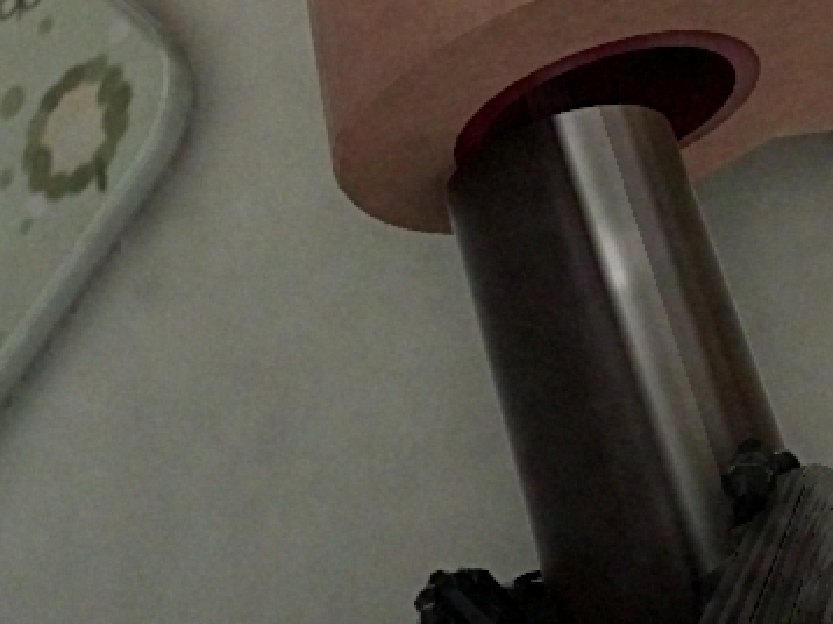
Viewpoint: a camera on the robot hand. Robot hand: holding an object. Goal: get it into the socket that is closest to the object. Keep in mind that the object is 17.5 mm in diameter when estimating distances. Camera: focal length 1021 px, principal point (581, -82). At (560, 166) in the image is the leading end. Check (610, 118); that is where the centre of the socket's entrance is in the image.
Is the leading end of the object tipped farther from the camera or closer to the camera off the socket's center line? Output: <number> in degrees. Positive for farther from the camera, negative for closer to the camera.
0
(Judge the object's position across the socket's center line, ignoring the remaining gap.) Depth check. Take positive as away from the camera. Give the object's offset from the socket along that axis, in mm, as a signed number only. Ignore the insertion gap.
+4.8
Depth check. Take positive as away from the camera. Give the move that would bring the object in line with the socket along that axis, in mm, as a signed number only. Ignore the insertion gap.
-4.8
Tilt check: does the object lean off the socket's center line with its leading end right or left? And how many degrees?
1° left
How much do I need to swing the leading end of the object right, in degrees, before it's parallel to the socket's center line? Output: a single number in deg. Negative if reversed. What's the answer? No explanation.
1
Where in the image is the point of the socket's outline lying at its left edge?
(482, 160)
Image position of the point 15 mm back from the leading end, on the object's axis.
(624, 372)
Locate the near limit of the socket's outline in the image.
(596, 59)
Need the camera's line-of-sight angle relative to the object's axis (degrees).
68
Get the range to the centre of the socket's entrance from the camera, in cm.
7.4 cm
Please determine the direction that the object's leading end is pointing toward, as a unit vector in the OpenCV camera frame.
[-0.29, -0.77, 0.57]
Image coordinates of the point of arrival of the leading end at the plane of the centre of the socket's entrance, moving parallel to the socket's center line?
(559, 162)
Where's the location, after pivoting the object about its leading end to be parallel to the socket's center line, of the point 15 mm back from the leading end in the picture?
(621, 373)
